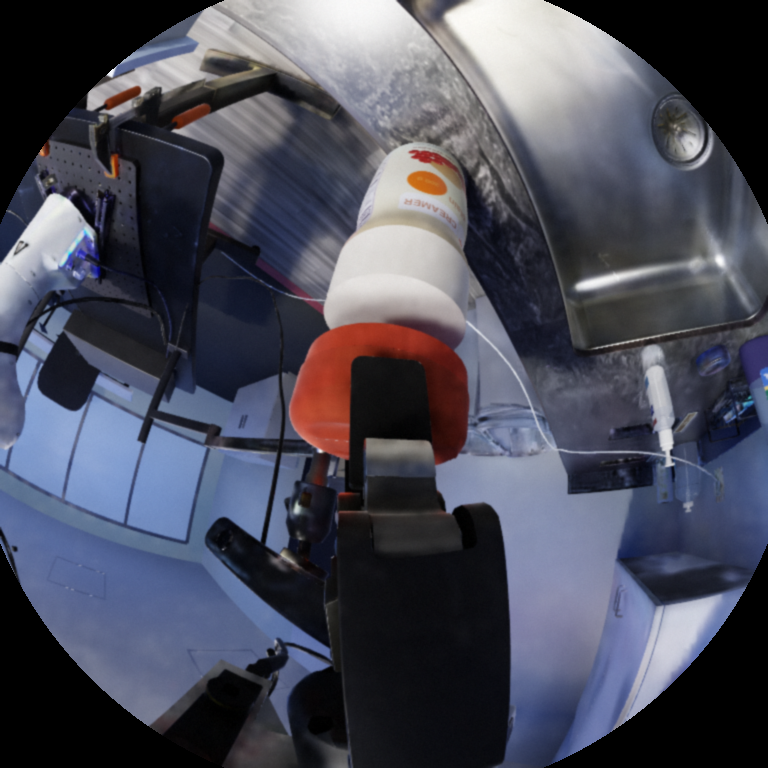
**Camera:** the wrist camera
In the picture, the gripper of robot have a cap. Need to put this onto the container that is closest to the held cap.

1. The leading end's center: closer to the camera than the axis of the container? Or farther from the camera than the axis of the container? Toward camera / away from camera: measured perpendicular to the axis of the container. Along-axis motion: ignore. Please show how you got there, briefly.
Leading end at [386, 375], container at [393, 327]
Gap along the axis ≈ 20.5 mm
Pushed straight on, it lands at [392, 338]
Its miss has a component of 11.4 px farther from the camera
Scale that way ≈ 1.23 px/mm
Offset = 11.4 / 1.23 = 9.3 mm
Final answer: farther
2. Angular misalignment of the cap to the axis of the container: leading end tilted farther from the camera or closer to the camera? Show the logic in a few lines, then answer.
If it were straight, the cap would be seen about 63° from end-on
It's seen about 60° from end-on
Its tail end leans 63 - 60 = 3° closer to the camera, so its leading end points farther from the camera
Final answer: farther
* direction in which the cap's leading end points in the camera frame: [0.15, -0.86, 0.48]
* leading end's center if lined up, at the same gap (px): [386, 365]
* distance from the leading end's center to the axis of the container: 9.3 mm
